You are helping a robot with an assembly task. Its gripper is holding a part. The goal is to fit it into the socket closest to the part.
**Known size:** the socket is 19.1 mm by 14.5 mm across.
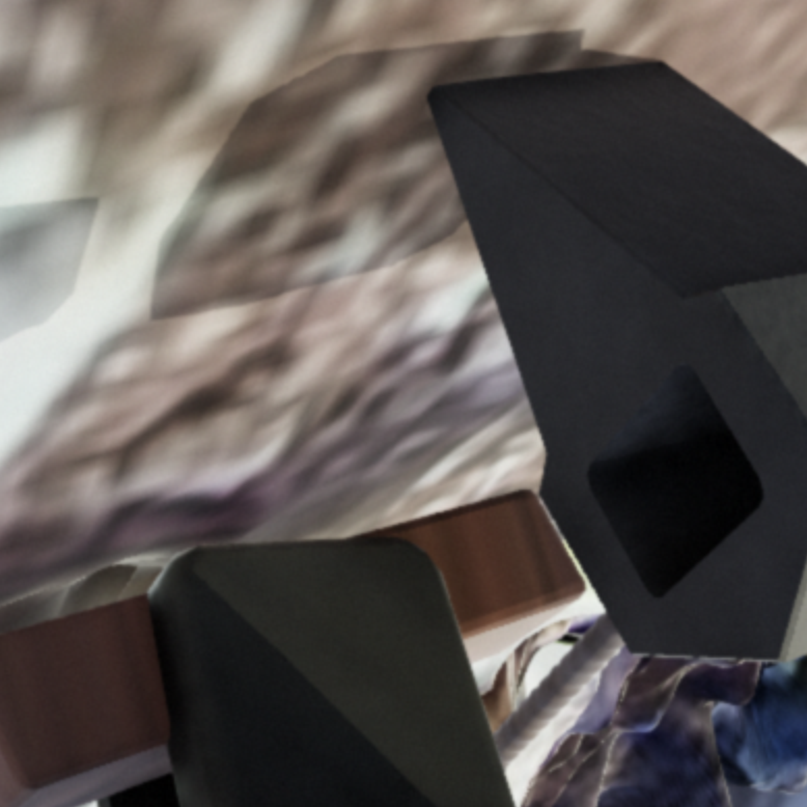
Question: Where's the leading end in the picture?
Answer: x=522, y=570
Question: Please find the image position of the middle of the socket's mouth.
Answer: x=669, y=484
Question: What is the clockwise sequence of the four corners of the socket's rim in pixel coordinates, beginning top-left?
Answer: x=685, y=357, x=773, y=494, x=655, y=603, x=579, y=475
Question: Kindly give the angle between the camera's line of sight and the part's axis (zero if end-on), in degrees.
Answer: 48
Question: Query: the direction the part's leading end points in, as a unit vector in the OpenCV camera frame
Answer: [0.75, -0.21, 0.62]
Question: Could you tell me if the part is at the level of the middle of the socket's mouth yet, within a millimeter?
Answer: No
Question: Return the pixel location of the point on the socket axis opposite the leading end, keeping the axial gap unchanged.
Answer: x=531, y=520
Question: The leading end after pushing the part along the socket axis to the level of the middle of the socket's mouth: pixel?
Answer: x=659, y=531
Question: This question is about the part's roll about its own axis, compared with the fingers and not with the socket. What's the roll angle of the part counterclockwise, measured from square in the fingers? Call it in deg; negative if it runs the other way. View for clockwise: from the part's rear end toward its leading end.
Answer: -5
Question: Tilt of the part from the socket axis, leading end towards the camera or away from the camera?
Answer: Away
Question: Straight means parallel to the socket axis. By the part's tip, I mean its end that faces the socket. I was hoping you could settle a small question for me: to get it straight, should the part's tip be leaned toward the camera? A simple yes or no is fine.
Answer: Yes
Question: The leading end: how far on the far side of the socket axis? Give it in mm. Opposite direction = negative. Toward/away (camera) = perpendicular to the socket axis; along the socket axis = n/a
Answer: +3
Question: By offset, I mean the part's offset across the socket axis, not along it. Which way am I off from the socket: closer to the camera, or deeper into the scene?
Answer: Deeper into the scene.
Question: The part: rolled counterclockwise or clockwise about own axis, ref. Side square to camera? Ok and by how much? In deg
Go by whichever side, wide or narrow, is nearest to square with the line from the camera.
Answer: 12 degrees counterclockwise
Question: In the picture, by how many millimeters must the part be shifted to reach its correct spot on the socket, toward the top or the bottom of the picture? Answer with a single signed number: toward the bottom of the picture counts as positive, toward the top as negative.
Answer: -4 mm
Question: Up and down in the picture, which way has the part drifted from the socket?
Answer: Down
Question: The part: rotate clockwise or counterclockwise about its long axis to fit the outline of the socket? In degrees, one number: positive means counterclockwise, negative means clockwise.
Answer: +7
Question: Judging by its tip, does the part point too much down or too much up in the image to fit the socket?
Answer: up
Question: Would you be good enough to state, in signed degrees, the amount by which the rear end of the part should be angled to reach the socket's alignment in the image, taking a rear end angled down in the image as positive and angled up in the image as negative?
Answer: -2°
